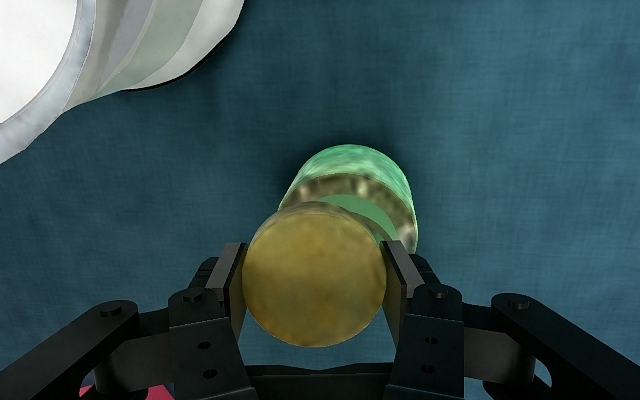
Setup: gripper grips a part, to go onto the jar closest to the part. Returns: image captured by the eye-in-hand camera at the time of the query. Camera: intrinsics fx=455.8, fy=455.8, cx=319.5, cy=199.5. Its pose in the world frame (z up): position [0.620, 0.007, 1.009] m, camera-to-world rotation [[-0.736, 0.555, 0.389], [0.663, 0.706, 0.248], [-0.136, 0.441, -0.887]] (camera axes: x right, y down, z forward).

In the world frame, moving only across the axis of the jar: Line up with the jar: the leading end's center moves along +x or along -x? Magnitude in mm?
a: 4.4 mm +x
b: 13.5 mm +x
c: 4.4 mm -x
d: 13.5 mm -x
c
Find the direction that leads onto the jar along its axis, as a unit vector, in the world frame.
[0.00, 0.00, -1.00]
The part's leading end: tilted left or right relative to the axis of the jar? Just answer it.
Left
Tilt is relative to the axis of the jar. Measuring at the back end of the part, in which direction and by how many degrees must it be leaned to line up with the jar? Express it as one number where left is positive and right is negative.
+7°
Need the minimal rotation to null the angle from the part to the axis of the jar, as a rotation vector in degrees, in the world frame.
[-4, 15, 0]
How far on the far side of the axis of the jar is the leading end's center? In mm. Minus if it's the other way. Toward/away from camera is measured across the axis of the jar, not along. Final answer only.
-1.5
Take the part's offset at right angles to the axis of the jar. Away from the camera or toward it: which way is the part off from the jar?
toward
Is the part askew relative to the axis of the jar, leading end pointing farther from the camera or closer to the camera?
Farther
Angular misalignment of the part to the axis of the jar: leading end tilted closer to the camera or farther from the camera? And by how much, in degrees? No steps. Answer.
14 degrees farther
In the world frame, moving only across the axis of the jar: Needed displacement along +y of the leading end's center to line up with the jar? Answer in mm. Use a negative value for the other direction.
8.0
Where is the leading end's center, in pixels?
(313, 265)
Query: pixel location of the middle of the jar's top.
(340, 260)
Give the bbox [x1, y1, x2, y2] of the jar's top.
[284, 210, 398, 306]
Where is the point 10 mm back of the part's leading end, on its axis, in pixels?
(314, 277)
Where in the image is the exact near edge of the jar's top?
(351, 211)
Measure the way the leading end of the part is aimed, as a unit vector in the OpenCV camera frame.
[-0.02, -0.24, 0.97]
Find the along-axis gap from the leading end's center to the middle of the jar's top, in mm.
9.0
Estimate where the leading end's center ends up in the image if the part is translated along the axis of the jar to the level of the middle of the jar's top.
(317, 252)
